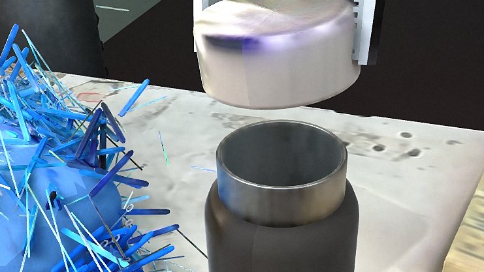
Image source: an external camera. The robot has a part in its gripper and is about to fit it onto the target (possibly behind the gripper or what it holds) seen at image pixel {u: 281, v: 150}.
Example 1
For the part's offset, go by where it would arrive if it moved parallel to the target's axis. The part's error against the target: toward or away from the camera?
Away

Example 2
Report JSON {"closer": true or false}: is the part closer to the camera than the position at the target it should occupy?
{"closer": false}

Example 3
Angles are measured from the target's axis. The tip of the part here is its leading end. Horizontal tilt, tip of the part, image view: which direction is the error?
Right
